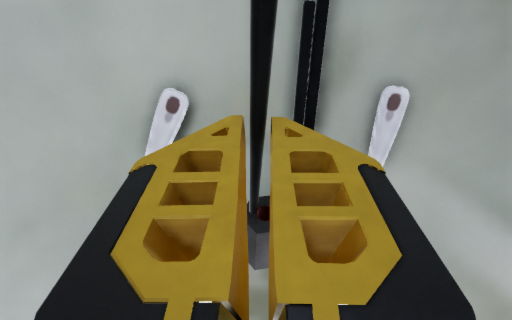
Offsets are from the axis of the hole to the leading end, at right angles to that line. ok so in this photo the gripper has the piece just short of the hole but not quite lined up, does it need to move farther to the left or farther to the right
farther to the right
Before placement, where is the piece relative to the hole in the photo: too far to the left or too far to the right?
It's too far to the left.
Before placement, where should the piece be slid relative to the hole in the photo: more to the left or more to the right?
It should be slid more to the right.
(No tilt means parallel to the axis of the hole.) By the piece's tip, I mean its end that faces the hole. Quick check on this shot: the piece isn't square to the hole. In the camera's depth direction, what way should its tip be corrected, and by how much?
Toward the camera, 7°
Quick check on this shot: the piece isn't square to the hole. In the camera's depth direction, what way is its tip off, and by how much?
Away from the camera, 7°
